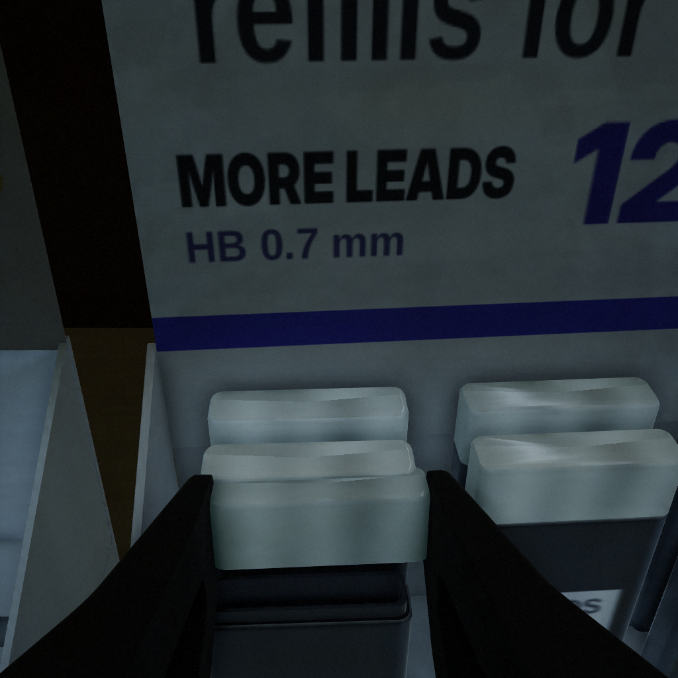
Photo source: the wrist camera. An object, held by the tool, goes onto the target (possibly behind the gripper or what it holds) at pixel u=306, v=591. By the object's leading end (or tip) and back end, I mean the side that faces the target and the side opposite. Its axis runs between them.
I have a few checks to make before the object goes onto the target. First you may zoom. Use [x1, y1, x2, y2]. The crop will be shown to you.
[110, 308, 480, 678]
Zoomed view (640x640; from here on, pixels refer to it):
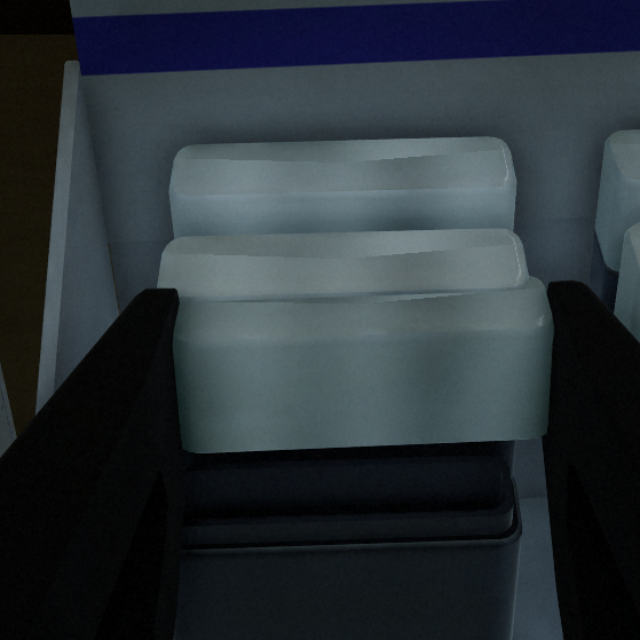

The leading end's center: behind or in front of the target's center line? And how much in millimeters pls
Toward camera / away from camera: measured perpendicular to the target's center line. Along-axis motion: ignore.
3.3 mm behind

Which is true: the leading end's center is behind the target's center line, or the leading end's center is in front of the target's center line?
behind

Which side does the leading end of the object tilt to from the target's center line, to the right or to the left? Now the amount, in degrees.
1° right

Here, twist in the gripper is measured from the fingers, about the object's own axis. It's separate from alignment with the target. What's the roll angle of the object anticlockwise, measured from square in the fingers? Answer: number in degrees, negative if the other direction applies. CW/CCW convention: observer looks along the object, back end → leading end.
1

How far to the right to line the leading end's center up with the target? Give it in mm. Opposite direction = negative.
-2.2

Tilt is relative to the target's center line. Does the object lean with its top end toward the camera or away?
away

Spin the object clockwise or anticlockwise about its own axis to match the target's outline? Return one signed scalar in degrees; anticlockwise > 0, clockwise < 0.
0

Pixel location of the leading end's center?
(364, 416)

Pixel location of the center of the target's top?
(340, 489)

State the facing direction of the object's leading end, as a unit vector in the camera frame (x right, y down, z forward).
[0.01, 0.91, 0.42]

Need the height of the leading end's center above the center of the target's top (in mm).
5.6

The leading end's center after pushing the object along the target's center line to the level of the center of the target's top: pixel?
(364, 458)
